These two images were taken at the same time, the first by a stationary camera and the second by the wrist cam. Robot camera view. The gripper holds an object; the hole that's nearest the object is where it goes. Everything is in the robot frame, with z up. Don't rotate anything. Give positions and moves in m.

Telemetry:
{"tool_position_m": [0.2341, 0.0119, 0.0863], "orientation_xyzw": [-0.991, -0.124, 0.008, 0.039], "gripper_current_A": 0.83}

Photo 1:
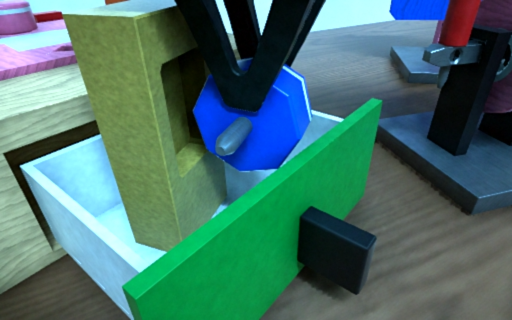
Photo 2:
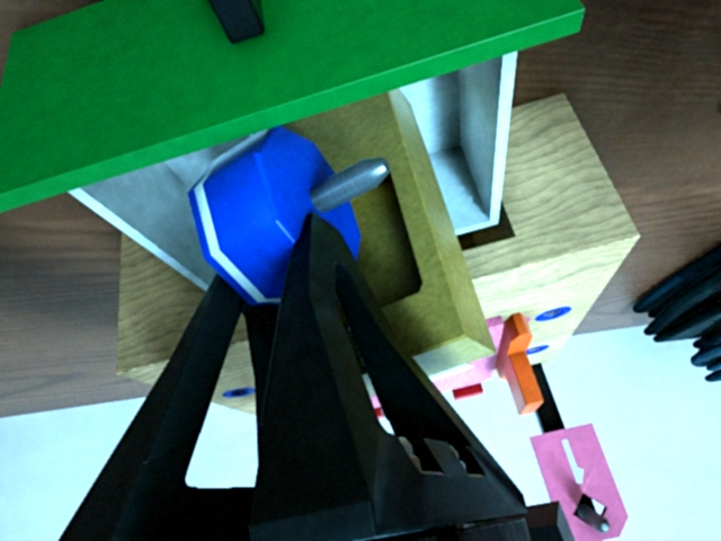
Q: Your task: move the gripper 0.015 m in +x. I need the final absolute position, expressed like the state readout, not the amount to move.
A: [0.2491, 0.0119, 0.0863]
